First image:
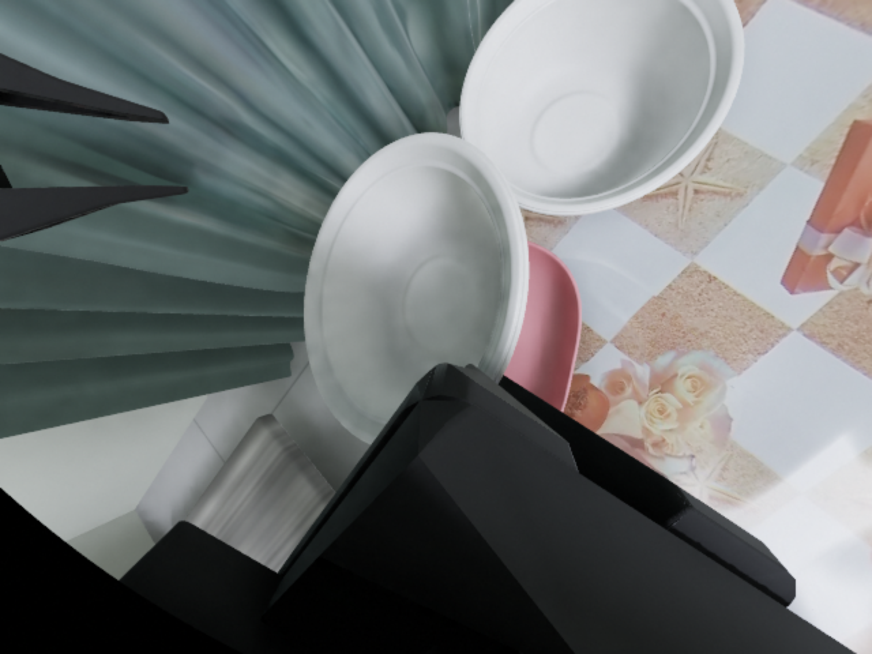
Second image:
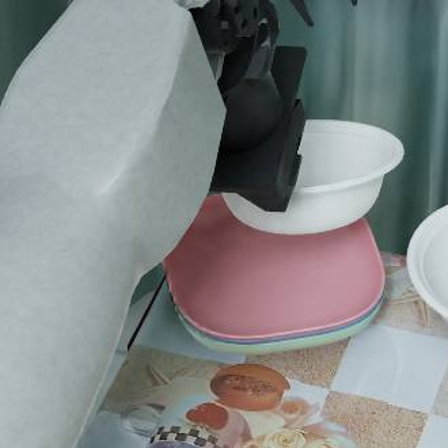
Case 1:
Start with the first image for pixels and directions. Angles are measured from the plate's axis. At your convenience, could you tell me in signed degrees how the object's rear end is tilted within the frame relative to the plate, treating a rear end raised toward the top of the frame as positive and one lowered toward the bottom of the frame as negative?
+5°
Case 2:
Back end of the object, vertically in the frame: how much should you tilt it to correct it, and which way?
5°, down
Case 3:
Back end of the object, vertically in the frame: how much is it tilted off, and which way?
5°, up
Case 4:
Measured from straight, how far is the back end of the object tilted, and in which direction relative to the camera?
21°, away from the camera
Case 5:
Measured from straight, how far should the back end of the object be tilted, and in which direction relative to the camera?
21°, toward the camera
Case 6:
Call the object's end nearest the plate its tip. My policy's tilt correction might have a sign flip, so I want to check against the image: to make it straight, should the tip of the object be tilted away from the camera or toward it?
The tip should be tilted away from the camera.
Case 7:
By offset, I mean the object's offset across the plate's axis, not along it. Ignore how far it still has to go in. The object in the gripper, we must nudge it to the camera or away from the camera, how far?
To the camera, 1 mm.
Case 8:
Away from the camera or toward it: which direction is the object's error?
Away from the camera.
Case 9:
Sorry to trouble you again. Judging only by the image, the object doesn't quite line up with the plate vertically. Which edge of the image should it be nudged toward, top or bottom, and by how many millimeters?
Bottom, 23 mm
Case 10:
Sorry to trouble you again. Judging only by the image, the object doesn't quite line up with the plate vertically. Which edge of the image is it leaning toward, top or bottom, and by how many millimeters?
Top, 23 mm
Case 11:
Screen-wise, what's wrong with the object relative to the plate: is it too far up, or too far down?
It's too far up on the screen.
